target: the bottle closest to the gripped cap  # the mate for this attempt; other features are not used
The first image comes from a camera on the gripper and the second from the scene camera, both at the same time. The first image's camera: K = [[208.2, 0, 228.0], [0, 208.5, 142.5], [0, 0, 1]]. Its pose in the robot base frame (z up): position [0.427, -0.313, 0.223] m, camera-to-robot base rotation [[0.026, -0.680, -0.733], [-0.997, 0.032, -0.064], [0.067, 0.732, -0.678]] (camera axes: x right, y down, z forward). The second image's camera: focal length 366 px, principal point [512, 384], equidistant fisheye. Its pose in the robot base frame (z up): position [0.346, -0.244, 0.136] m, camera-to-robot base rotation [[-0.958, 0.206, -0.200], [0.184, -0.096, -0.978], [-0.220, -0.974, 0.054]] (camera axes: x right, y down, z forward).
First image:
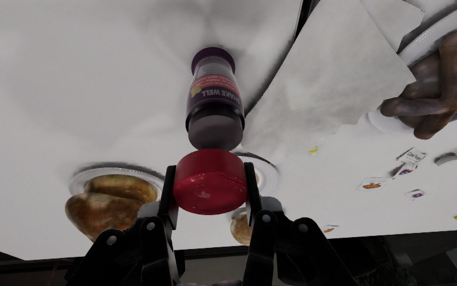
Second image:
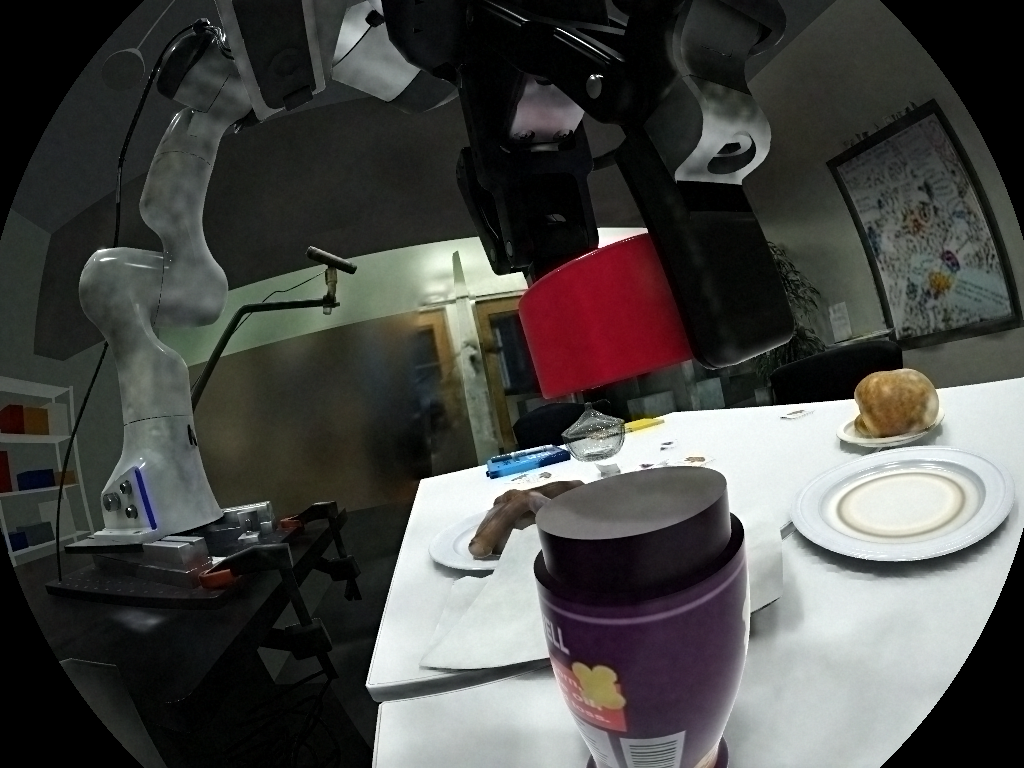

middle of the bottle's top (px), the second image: [630, 496]
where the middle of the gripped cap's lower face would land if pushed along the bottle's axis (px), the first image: [210, 145]
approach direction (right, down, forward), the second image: [0.22, 0.97, -0.05]
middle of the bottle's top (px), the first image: [215, 136]
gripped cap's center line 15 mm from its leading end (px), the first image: [211, 190]
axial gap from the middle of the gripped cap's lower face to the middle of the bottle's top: 26.0 mm
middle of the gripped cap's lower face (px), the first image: [211, 172]
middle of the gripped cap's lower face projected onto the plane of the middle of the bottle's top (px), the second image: [679, 484]
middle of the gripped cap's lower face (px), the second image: [656, 366]
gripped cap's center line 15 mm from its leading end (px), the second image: [635, 298]
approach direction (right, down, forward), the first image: [-0.07, -0.73, 0.68]
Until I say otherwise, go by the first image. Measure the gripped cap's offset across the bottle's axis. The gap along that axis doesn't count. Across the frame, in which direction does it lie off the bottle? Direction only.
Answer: left
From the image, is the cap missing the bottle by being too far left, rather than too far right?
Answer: Yes
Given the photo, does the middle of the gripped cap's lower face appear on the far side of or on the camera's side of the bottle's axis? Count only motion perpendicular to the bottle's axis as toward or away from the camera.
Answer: far side
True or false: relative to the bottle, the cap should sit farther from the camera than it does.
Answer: False
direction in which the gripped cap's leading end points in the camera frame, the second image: [0.27, 0.96, -0.04]
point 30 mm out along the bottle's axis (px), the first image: [217, 168]
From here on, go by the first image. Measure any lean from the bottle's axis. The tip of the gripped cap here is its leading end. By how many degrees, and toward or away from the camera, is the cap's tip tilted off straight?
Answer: 3 degrees, away from the camera.
